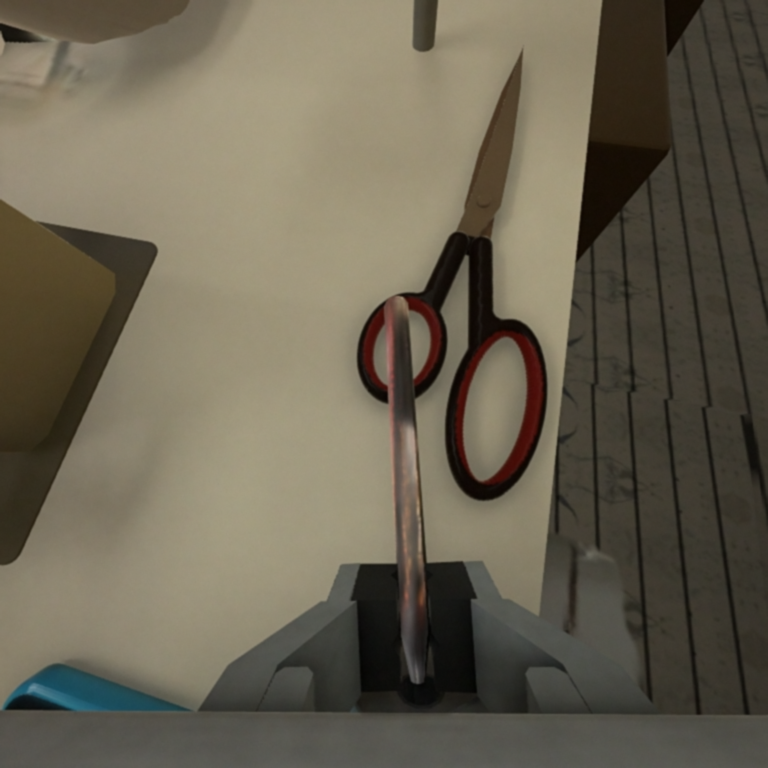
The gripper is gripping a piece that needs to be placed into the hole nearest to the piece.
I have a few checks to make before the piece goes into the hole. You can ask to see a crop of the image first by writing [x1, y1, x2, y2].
[280, 530, 510, 760]
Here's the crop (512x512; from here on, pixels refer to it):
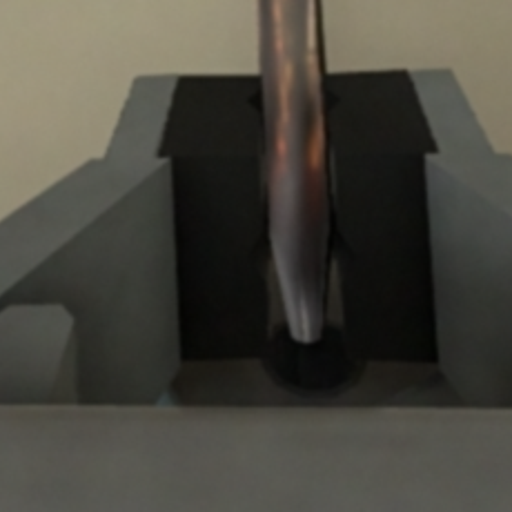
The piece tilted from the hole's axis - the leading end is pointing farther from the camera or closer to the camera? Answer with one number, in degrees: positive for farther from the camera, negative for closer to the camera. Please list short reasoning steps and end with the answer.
If it were straight, the piece would be seen about 59° from end-on
It's seen about 66° from end-on
Its back end leans 66 - 59 = 7° farther from the camera, so its leading end points closer to the camera
Final answer: -7
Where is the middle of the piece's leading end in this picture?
[307, 333]
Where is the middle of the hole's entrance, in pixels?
[311, 353]
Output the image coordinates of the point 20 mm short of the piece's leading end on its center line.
[293, 108]
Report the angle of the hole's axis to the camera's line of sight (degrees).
58
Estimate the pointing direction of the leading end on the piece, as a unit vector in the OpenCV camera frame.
[0.04, 0.93, -0.36]
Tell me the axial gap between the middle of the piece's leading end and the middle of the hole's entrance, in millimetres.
1.5
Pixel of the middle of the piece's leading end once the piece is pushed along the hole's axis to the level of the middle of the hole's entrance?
[308, 351]
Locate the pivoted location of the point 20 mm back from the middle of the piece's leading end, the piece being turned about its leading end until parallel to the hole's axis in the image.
[294, 116]
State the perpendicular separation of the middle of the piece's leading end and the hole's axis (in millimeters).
0.5
